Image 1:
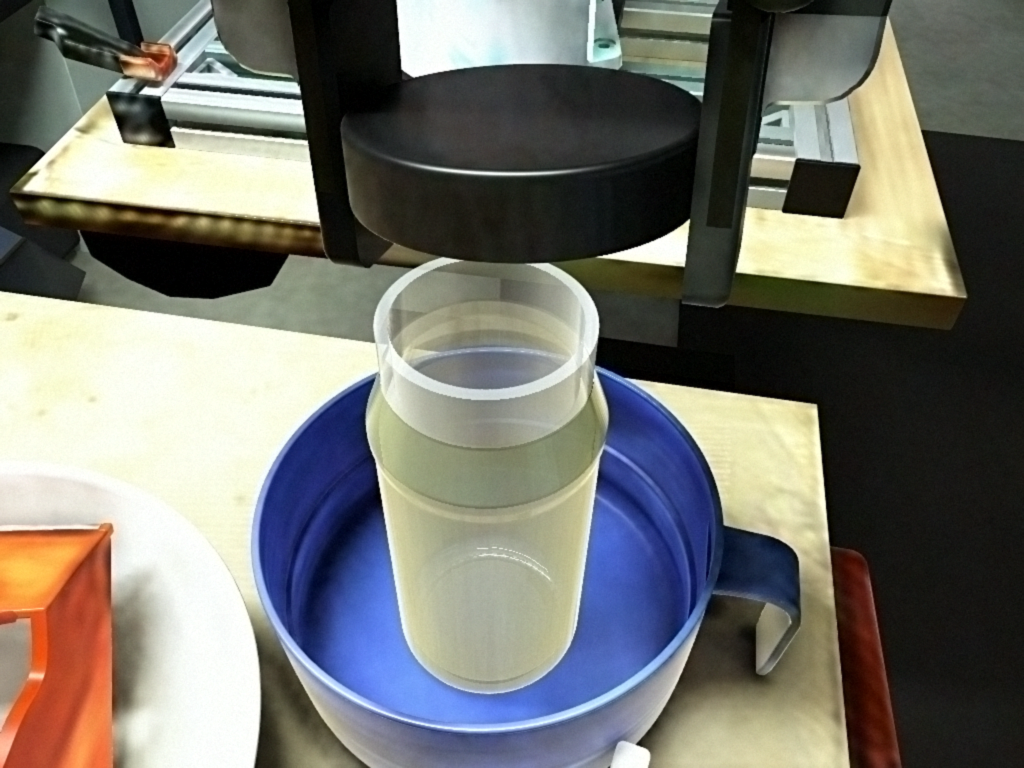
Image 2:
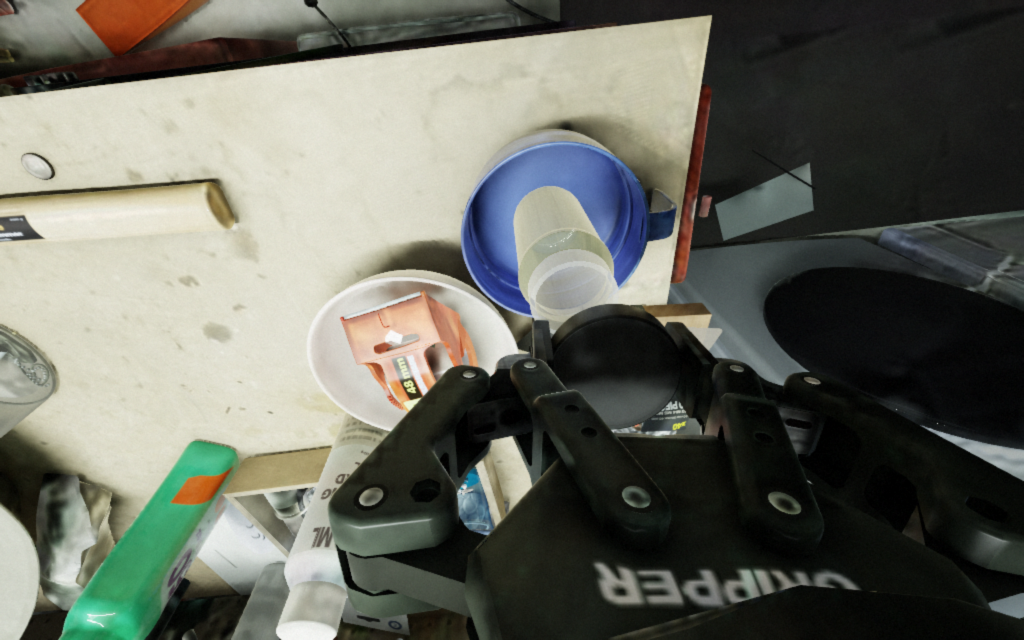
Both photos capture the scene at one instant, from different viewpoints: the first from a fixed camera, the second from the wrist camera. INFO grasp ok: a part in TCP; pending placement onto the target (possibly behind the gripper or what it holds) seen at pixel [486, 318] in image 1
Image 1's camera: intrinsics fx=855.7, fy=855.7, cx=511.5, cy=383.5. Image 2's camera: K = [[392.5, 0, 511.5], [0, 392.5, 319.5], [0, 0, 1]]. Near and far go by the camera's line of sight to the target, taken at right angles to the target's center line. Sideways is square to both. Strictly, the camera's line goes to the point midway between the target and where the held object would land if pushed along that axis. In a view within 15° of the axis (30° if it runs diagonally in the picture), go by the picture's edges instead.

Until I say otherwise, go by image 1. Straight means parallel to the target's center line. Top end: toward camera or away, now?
away
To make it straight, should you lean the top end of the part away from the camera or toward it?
toward
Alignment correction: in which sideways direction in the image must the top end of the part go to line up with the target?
Right
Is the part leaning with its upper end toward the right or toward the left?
Its upper end is leaning toward the left.
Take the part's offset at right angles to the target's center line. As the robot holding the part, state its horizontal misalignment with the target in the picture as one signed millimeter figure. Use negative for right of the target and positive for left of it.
-6.0 mm
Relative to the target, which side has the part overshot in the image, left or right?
Right
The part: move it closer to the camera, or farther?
Farther
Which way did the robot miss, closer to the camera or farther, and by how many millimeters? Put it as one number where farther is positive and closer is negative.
-9.6 mm
